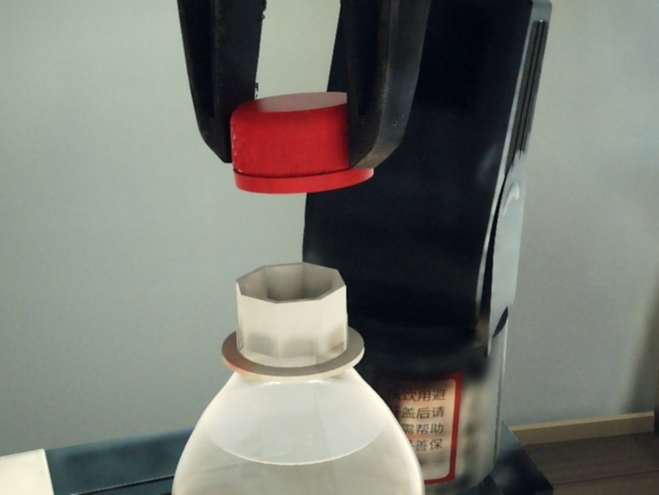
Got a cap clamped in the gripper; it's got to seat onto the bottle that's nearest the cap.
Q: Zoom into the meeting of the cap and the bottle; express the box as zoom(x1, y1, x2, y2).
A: zoom(120, 0, 460, 340)
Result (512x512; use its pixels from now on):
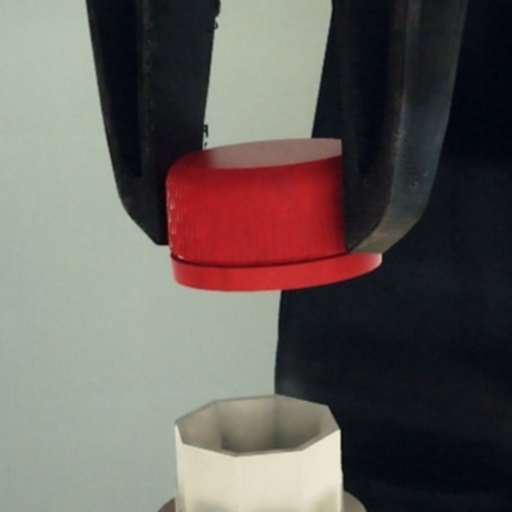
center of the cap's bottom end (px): [277, 267]
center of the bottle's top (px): [256, 424]
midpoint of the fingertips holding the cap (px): [266, 240]
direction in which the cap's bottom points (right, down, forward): [0.08, 0.96, 0.26]
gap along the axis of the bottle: 25 mm
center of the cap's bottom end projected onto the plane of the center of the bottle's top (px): [282, 425]
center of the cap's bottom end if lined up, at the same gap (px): [250, 266]
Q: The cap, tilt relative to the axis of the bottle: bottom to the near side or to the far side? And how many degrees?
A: 6° to the near side
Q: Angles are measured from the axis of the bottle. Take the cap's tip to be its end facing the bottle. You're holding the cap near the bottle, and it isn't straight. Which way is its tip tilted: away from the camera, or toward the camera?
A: toward
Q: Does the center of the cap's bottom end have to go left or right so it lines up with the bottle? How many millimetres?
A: 4 mm left
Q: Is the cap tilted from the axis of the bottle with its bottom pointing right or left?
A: right
